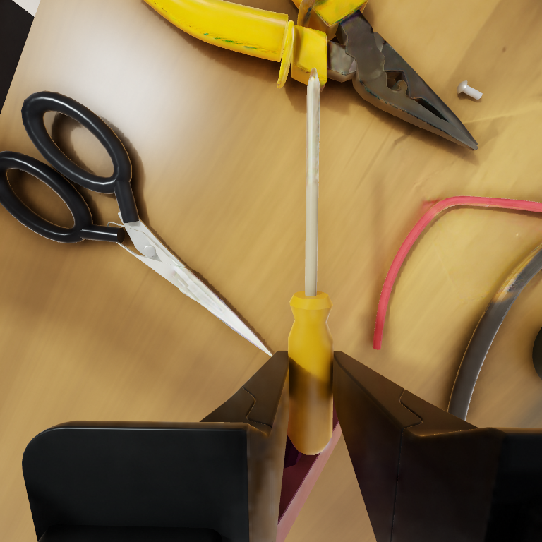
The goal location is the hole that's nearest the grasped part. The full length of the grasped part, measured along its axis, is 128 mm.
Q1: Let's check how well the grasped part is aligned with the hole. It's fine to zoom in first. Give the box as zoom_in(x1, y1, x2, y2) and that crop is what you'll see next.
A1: zoom_in(200, 290, 440, 530)
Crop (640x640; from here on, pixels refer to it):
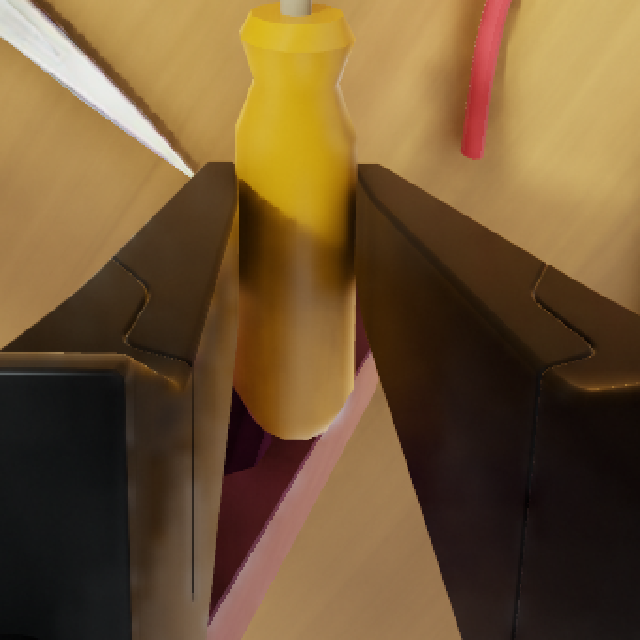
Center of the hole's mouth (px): (207, 414)
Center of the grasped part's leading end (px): (291, 413)
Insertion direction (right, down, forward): [-0.21, 0.95, 0.23]
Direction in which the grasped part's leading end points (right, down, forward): [0.01, 0.99, 0.17]
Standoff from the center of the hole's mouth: 4.8 mm
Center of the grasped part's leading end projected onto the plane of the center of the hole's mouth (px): (283, 440)
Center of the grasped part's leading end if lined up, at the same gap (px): (214, 387)
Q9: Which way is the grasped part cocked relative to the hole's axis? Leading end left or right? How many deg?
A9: Right, 13°
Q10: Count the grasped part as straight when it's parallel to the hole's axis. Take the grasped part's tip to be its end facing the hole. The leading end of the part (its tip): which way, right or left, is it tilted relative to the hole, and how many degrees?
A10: Right, 13°
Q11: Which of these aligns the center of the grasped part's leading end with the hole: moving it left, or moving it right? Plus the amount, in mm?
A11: Left, 11.1 mm
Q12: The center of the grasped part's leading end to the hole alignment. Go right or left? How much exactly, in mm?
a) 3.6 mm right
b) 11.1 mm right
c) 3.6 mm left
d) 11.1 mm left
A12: d
